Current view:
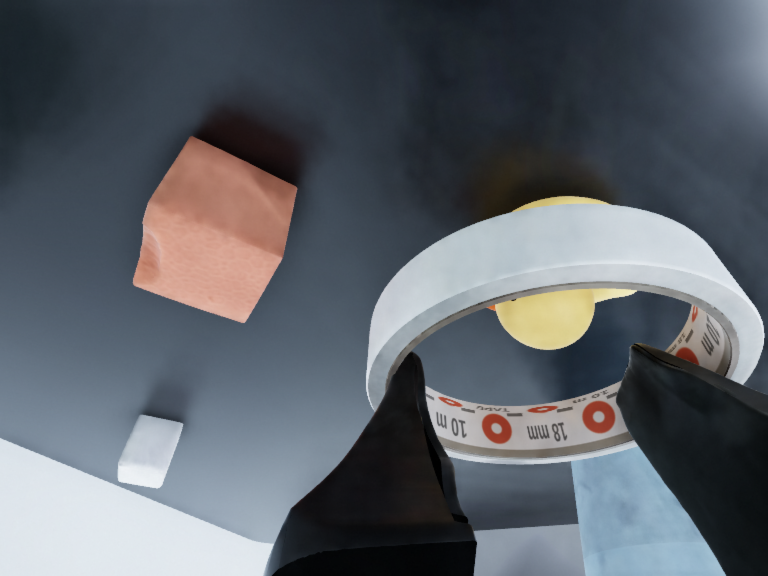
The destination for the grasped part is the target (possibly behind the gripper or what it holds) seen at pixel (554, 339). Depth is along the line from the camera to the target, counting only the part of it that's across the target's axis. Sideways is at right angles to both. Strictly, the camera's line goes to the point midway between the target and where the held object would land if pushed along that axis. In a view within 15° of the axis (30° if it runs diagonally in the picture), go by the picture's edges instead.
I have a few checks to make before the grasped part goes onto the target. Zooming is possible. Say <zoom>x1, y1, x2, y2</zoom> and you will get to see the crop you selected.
<zoom>298, 106, 768, 576</zoom>
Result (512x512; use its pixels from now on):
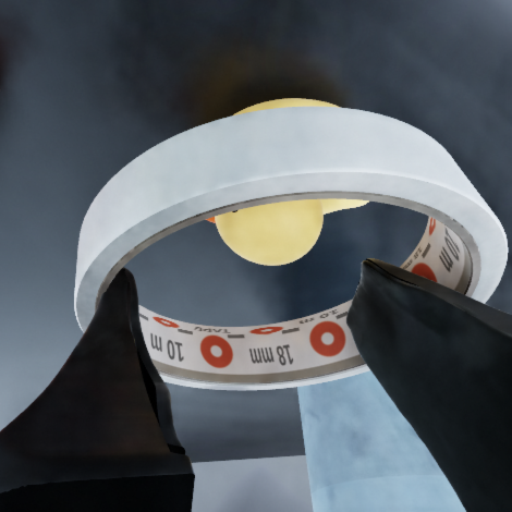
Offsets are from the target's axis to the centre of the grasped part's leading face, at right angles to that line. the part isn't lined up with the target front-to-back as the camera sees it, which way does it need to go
back, away from the camera
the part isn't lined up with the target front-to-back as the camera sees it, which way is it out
forward, toward the camera
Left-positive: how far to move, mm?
-5 mm
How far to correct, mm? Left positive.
-5 mm
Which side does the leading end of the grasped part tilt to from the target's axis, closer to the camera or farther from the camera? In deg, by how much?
Farther, 1°
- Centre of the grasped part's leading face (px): [255, 250]
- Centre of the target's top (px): [278, 254]
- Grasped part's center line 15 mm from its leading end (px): [268, 303]
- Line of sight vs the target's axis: 57°
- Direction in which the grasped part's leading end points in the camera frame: [0.03, -0.72, 0.69]
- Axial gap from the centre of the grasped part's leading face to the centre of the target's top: 0.002 m
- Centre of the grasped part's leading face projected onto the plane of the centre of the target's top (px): [253, 242]
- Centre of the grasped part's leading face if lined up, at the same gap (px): [281, 262]
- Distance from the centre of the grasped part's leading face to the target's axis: 0.009 m
